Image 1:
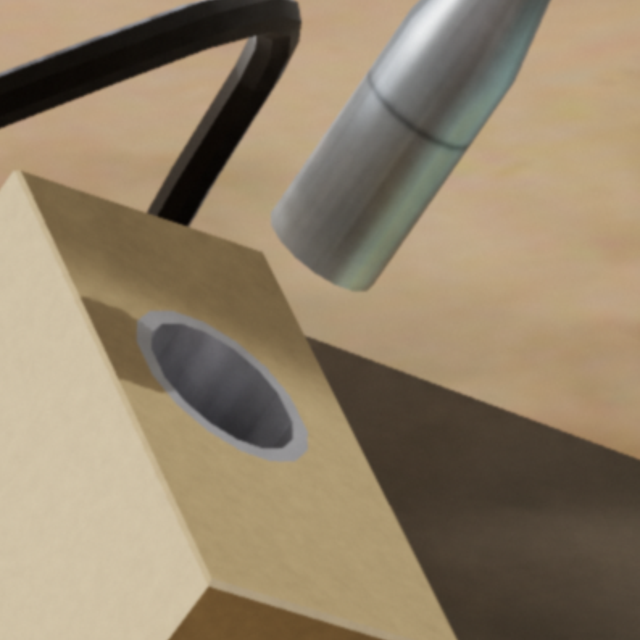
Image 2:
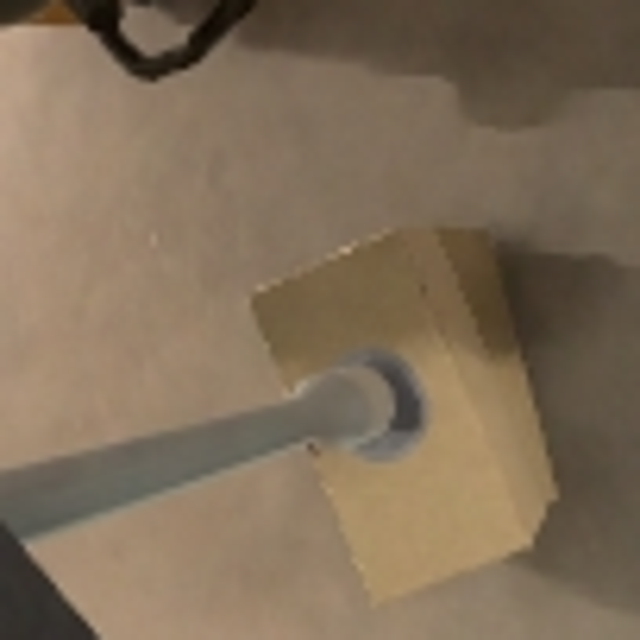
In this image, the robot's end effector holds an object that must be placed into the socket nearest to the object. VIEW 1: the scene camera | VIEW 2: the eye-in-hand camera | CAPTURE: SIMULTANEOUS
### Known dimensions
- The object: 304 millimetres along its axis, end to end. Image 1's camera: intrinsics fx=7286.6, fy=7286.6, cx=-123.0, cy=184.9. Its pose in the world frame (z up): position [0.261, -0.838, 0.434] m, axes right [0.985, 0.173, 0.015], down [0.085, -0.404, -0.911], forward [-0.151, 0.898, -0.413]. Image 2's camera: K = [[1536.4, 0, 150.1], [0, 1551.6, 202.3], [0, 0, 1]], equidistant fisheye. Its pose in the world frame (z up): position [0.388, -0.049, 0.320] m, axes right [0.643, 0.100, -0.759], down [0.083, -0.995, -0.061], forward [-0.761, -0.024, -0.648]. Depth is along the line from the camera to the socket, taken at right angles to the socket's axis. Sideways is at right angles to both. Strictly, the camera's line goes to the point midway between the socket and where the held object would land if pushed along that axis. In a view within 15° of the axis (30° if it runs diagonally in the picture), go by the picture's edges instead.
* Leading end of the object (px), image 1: (320, 251)
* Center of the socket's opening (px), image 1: (222, 385)
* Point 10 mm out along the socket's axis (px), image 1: (269, 321)
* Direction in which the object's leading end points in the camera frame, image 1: [-0.50, 0.79, 0.37]
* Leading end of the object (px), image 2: (362, 402)
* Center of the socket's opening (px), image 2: (376, 405)
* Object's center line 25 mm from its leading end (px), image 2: (332, 407)
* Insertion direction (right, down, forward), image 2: [0.32, 0.02, 0.95]
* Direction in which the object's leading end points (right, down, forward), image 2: [0.35, 0.08, 0.93]
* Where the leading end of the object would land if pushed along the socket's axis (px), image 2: (379, 392)
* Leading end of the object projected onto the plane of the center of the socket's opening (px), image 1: (227, 376)
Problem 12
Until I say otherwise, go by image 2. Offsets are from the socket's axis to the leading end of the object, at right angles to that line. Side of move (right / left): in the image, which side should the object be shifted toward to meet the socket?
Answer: Left
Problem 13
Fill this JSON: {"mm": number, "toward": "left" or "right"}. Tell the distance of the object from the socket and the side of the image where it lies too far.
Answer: {"mm": 0.7, "toward": "right"}
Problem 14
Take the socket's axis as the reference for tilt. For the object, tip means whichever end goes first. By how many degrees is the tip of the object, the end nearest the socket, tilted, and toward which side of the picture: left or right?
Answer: 1.8° to the right
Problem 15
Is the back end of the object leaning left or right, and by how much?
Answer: Left, 1.8°
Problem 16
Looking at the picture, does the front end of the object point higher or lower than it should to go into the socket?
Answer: lower
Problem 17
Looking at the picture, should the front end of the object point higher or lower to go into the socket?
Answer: higher
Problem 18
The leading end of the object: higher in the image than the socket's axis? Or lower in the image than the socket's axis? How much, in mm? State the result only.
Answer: 2.8 mm higher
